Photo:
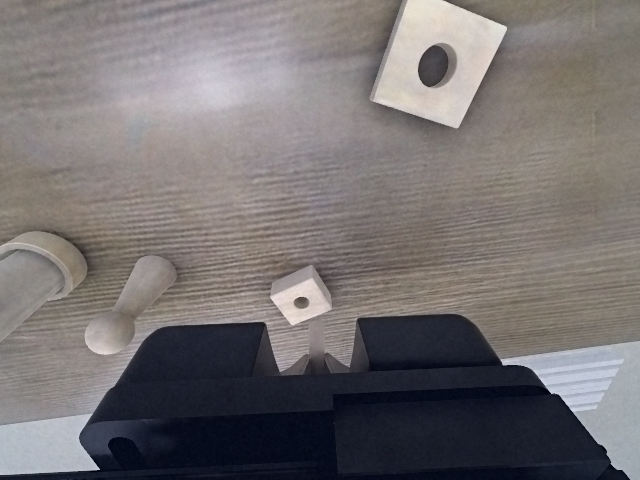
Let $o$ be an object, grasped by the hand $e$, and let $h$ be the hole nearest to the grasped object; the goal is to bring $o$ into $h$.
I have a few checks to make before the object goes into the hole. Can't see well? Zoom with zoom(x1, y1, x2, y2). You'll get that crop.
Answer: zoom(260, 270, 380, 390)
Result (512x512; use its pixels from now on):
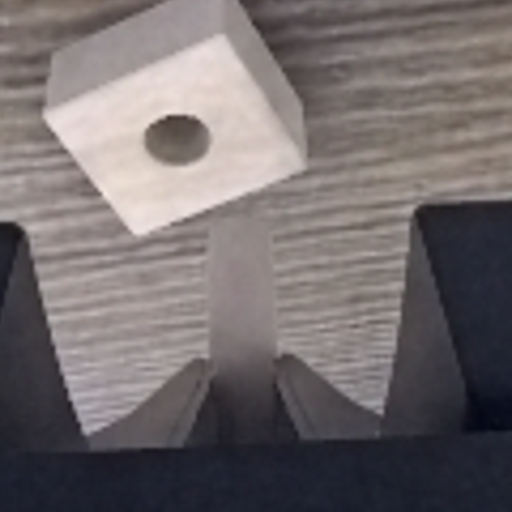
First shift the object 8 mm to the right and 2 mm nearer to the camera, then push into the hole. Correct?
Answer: No. That move goes the wrong way. Move the object 8 mm to the left and 2 mm nearer to the camera. Then slide it straight in.
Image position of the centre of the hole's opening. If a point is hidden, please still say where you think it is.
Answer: (177, 142)
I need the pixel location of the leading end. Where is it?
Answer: (239, 234)
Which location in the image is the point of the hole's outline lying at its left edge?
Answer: (144, 143)
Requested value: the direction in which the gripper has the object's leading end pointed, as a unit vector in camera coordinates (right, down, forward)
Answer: [-0.03, -0.51, 0.86]
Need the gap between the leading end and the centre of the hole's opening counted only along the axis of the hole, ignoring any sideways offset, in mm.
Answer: 16
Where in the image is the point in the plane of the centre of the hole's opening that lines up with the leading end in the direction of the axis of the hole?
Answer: (235, 152)
